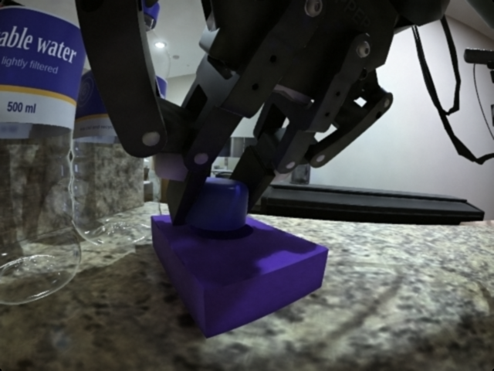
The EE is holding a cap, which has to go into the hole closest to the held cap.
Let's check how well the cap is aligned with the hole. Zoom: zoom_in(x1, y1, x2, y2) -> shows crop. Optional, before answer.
zoom_in(120, 110, 280, 270)
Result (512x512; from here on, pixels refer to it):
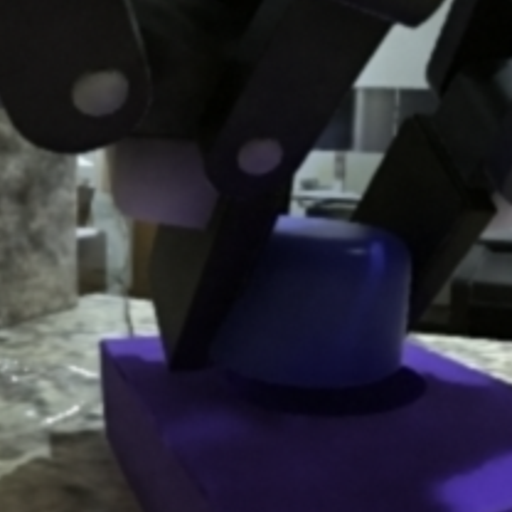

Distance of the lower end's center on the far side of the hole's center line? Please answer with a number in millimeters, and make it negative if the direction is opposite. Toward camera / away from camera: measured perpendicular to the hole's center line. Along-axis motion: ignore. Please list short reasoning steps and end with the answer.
Lower end at [303, 352], hole at [324, 379]
Gap along the axis ≈ 4.6 mm
Pushed straight in, it lands at [303, 380]
Its miss has a component of 1.2 px towards the camera
Scale that way ≈ 1.95 px/mm
Offset = 1.2 / 1.95 = 0.6 mm
So: -0.6

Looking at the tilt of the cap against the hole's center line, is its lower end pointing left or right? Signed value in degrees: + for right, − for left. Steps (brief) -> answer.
Lower end at [303, 352]
20 mm back along its center line: [314, 226]
If it were straight, that would be at [307, 225]
The difference has a component of 7.0 px right
At about 6.53 px/mm, that's 7.0 / 6.53 = 1.1 mm
Its rear end leans asin(1.1 / 20) = 3° that way, so its lower end points left
So: -3

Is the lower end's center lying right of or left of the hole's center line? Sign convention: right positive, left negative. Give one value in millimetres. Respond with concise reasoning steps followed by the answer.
Lower end at [303, 352], hole at [324, 379]
Gap along the axis ≈ 4.6 mm
Pushed straight in, it lands at [303, 380]
Its miss has a component of 21.5 px left
Scale that way ≈ 6.23 px/mm
Offset = 21.5 / 6.23 = 3.5 mm
So: -3.5

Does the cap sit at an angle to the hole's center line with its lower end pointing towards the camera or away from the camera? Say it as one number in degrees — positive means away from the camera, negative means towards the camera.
2

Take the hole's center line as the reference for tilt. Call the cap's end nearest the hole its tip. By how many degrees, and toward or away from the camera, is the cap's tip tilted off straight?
2 degrees, away from the camera.

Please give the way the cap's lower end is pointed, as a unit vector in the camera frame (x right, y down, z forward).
[-0.11, 0.98, 0.14]

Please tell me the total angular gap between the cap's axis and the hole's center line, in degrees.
4°
